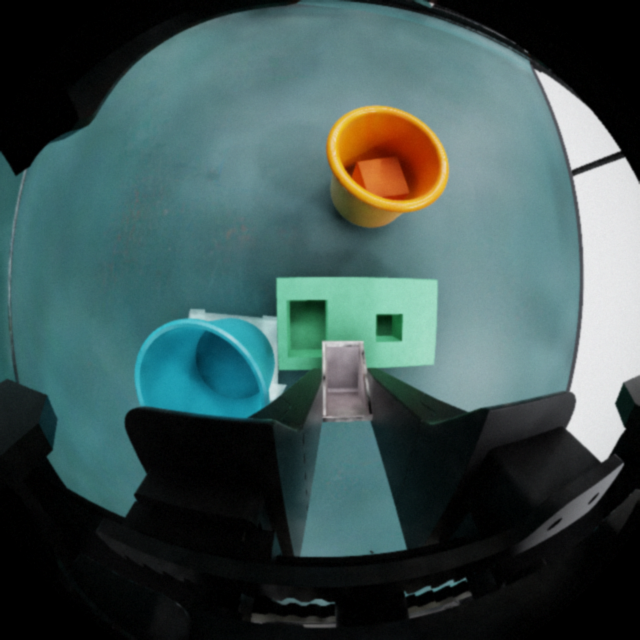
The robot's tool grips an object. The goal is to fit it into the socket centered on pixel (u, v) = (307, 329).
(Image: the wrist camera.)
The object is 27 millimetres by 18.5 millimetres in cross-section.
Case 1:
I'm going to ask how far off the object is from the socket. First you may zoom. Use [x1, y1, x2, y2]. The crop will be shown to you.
[240, 280, 430, 470]
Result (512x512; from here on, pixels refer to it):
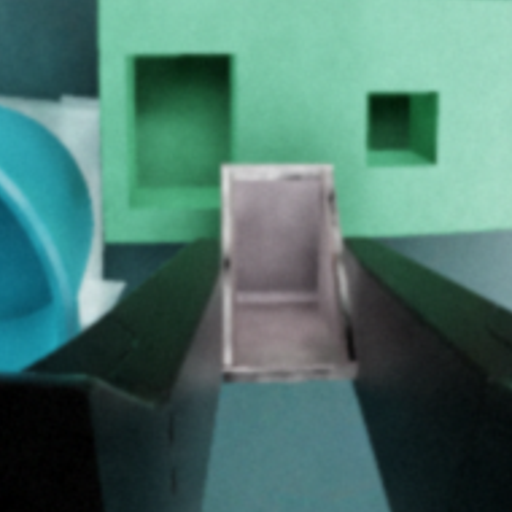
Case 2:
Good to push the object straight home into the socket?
No. Tilt the object's rear end 2.3° right and 3.6° down in the image, pivoting on its leading end. Shift the object 16.1 mm left and 17.1 mm up in the image. Then slide it straight in.
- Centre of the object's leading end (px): [275, 239]
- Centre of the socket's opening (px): [181, 132]
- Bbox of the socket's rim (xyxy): [125, 53, 236, 209]
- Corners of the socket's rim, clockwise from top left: [125, 54], [236, 53], [236, 208], [128, 209]
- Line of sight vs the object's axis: 13.9°
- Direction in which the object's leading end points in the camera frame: [0.01, -0.04, 1.00]
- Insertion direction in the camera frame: [-0.03, -0.11, 0.99]
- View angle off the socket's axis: 8.2°
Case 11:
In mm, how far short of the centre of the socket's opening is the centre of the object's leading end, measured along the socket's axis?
Can't tell exactly from nearly end-on: roughly 3 to 17 mm. A side view would help.
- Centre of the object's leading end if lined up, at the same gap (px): [180, 142]
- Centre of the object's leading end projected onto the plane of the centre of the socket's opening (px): [268, 222]
